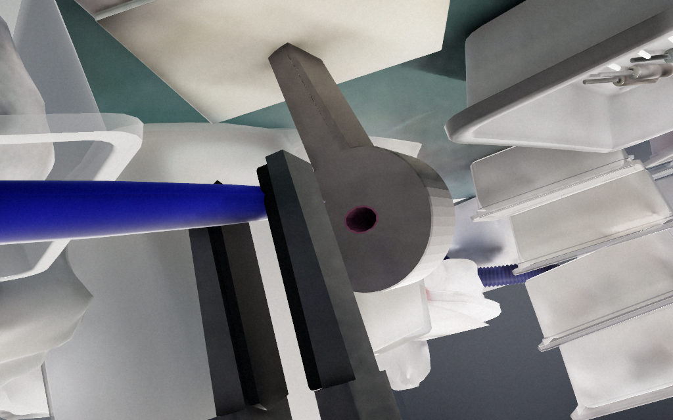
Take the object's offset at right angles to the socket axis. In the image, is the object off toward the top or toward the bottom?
Top

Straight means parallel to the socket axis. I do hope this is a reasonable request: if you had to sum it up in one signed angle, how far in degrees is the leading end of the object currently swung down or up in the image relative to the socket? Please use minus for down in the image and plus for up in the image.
+2°

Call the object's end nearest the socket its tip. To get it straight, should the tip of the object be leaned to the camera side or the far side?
Lean it 8° to the camera side.
